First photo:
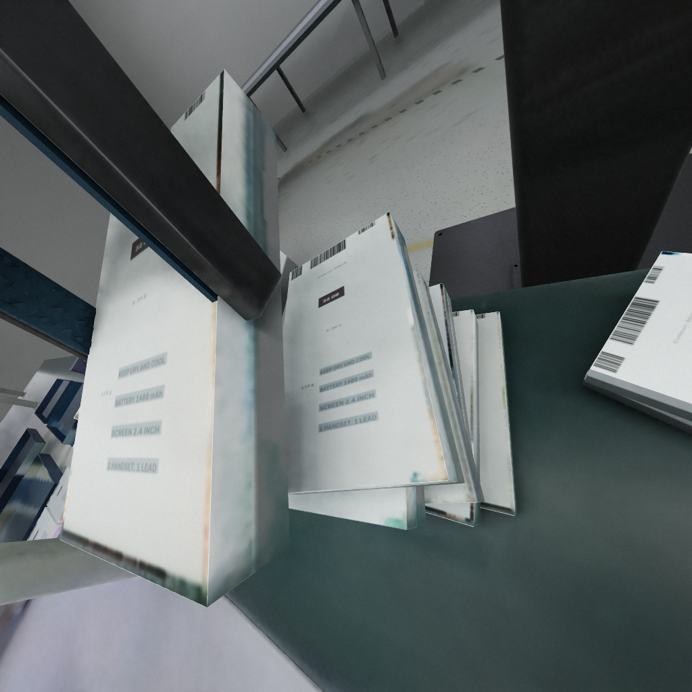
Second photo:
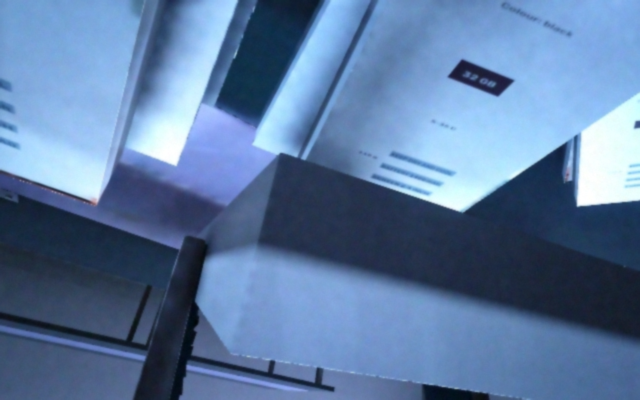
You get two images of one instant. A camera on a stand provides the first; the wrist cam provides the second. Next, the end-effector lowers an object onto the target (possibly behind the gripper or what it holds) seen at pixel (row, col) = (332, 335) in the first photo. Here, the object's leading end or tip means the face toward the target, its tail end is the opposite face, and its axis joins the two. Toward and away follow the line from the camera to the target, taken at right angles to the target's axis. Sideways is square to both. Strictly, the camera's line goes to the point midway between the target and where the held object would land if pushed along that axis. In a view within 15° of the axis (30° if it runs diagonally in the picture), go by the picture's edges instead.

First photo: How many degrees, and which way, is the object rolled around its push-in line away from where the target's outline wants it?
7° clockwise.

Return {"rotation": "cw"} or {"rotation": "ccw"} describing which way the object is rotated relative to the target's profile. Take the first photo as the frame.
{"rotation": "cw"}

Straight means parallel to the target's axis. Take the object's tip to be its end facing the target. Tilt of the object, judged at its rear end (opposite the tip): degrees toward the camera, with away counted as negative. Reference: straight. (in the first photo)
12°

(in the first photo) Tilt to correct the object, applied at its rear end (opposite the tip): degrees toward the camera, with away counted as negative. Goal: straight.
-12°

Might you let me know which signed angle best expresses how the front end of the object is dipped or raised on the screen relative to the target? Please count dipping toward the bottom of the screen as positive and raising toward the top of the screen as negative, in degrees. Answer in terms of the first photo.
-12°

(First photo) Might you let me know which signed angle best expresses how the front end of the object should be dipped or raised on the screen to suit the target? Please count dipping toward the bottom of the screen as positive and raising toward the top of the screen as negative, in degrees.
+12°

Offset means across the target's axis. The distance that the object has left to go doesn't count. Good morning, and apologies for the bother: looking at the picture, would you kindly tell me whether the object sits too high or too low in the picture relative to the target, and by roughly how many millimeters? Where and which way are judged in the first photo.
Too low, by 30.7 mm

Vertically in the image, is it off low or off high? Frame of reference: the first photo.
Low

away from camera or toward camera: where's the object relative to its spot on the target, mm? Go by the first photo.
away from camera, 13.2 mm
